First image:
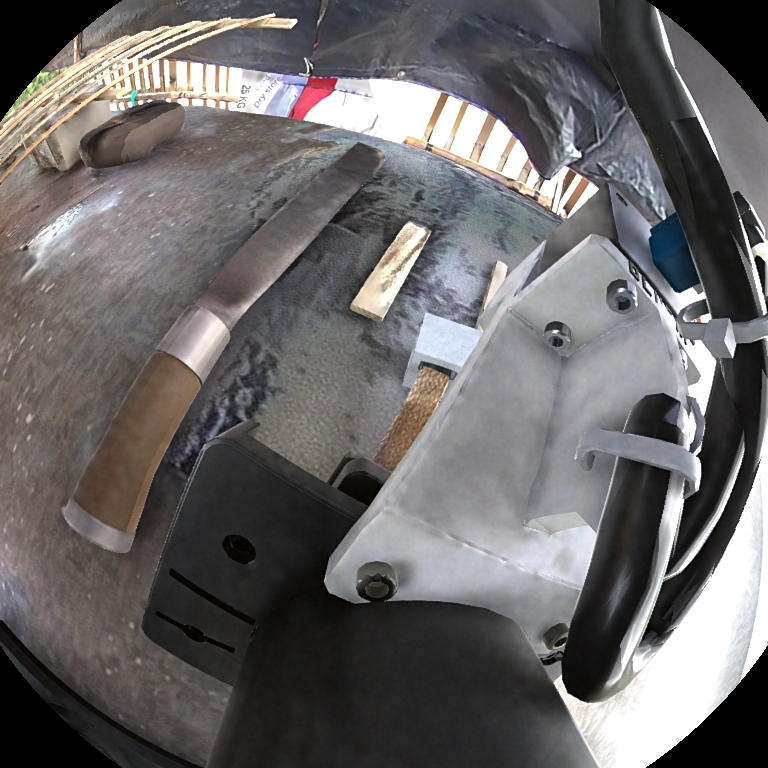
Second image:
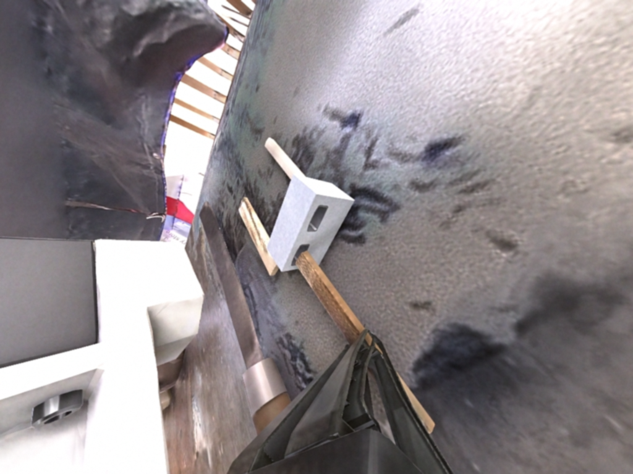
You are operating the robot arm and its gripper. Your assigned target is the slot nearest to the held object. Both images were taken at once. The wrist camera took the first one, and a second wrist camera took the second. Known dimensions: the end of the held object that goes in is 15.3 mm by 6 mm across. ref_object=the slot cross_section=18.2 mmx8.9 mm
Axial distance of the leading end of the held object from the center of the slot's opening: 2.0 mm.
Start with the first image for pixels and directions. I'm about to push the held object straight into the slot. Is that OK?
No. Tilt the held object's tail end 12° right and 7° towards the camera, pivoting on its leading end. Roll it 10° clockwise, as seen from its tail end. Then guide it straight in.
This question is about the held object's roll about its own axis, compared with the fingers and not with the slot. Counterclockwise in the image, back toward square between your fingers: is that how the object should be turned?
No
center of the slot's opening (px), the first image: [437, 370]
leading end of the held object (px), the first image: [436, 373]
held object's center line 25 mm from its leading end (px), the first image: [415, 414]
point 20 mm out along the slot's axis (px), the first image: [429, 403]
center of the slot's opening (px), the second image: [299, 255]
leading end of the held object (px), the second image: [300, 257]
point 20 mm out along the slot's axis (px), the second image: [314, 274]
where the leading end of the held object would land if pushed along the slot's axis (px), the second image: [299, 255]
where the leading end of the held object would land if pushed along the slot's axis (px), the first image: [437, 370]
